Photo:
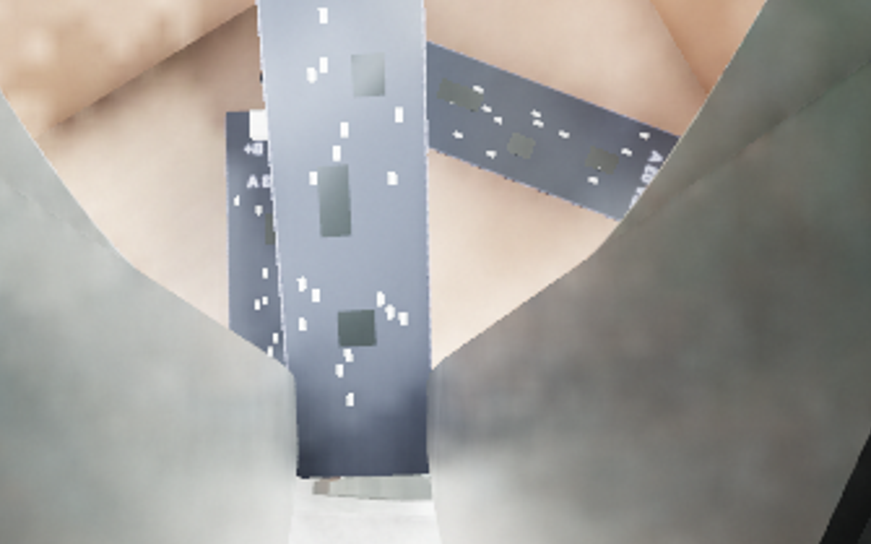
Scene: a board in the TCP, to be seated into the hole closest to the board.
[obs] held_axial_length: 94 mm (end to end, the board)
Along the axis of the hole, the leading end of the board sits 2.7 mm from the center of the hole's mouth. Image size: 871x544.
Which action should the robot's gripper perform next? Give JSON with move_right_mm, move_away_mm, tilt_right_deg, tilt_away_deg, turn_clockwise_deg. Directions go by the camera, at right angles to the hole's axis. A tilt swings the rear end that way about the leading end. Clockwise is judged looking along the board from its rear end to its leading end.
{"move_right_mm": 7.0, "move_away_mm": 2.0, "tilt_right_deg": 4, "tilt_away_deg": -2, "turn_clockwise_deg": 0}
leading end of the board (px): [364, 475]
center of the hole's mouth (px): [413, 487]
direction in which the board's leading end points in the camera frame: [0.06, 0.96, 0.29]
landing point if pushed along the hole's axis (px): [363, 491]
